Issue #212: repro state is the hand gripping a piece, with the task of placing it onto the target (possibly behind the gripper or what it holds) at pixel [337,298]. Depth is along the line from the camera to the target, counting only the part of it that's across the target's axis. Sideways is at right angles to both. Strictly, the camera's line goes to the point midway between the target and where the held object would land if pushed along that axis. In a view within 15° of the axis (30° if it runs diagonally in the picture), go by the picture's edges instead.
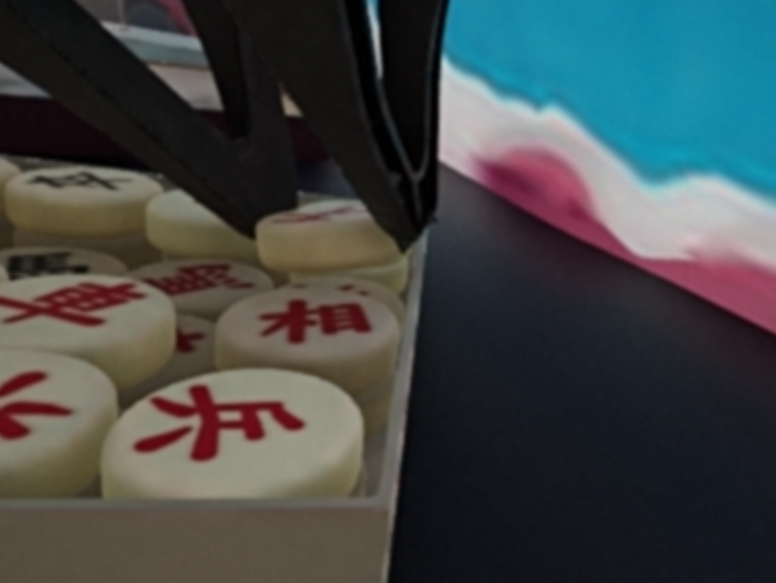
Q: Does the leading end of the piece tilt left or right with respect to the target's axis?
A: right
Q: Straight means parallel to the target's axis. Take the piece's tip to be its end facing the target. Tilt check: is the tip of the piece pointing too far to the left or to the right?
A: right
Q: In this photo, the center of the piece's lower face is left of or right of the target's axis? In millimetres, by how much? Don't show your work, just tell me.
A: left, 0.6 mm
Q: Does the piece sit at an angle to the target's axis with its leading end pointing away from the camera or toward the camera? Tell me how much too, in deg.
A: toward, 9.5°
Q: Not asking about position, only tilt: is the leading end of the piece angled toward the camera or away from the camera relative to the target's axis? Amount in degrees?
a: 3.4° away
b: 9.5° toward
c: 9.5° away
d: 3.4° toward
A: b
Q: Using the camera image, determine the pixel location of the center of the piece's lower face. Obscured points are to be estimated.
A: (336,259)
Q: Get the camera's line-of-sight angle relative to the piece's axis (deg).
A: 78.6°
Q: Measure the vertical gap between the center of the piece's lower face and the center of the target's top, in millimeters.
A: 8.7 mm
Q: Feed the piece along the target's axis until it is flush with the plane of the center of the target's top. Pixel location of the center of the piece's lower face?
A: (334,299)
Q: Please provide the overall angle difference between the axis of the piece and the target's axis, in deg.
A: 13.2°
